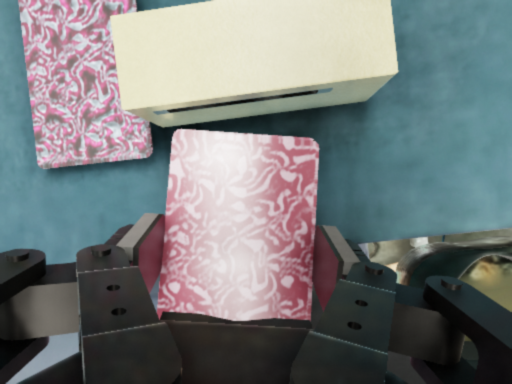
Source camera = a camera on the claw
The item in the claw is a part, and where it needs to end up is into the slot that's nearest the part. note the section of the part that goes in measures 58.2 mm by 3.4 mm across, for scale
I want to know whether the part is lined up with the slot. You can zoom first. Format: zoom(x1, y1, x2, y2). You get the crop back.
zoom(90, 74, 400, 384)
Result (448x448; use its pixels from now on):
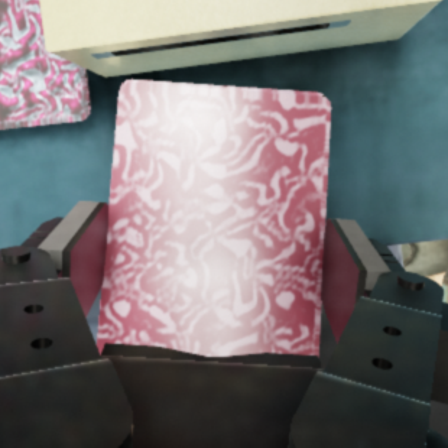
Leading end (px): x=225, y=84
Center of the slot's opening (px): x=219, y=40
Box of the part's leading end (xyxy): [128, 76, 320, 92]
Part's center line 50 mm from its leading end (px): x=213, y=267
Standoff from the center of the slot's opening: 12.8 mm
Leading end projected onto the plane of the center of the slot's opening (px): x=220, y=38
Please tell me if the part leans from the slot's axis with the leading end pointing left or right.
Right
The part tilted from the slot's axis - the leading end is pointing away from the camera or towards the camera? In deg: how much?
Away, 7°
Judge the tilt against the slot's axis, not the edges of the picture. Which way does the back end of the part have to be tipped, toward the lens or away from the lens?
Away from the lens
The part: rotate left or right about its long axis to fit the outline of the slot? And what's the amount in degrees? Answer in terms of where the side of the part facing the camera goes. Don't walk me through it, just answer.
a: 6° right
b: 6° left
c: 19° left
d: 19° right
b
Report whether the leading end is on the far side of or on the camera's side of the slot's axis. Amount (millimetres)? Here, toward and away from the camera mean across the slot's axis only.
Camera's side, 2.2 mm
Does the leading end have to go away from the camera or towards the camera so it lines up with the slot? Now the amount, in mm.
Away, 2.2 mm
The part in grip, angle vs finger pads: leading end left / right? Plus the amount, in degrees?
0°
